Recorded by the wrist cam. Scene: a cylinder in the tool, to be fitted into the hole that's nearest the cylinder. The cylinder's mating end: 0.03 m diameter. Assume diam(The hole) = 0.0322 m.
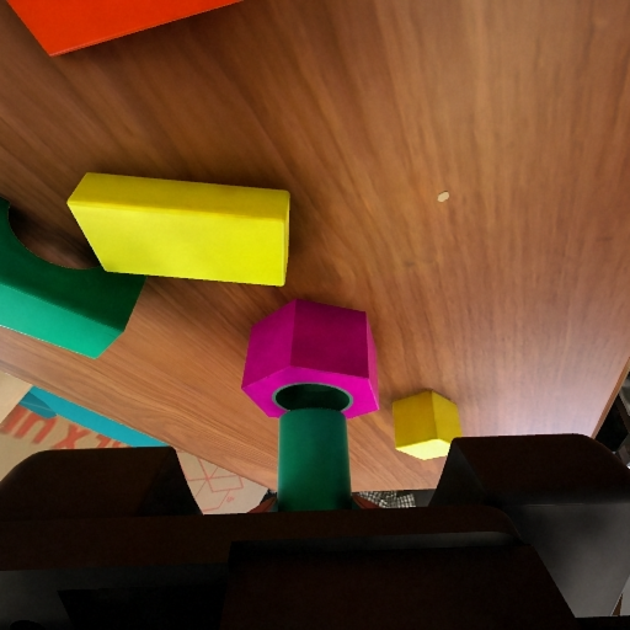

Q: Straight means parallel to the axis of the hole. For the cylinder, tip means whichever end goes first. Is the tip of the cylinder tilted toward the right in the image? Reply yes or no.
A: no
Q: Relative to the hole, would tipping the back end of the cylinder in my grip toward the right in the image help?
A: No
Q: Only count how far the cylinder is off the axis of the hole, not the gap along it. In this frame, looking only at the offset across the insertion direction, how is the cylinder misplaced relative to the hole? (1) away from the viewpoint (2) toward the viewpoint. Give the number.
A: 1
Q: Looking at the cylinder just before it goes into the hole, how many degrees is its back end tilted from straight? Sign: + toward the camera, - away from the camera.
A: -4°
